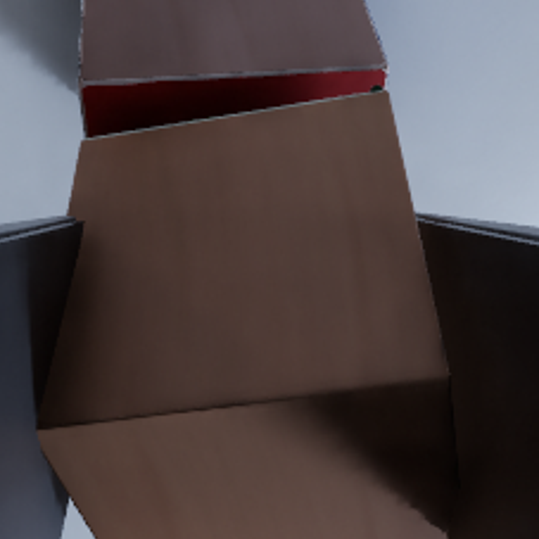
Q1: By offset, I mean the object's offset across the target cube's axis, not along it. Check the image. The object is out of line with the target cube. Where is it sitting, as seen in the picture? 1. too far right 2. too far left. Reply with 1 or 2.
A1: 1

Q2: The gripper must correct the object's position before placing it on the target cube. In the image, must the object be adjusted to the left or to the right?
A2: To the left

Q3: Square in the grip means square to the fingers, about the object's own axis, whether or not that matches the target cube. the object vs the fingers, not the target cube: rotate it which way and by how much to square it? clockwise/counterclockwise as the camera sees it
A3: clockwise, 12°

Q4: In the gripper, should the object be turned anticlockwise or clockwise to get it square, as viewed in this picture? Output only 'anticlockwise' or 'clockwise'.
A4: clockwise

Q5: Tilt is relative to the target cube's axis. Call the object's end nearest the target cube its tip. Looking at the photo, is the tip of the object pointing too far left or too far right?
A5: It's pointing too far right.

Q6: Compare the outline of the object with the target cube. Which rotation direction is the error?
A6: Counterclockwise
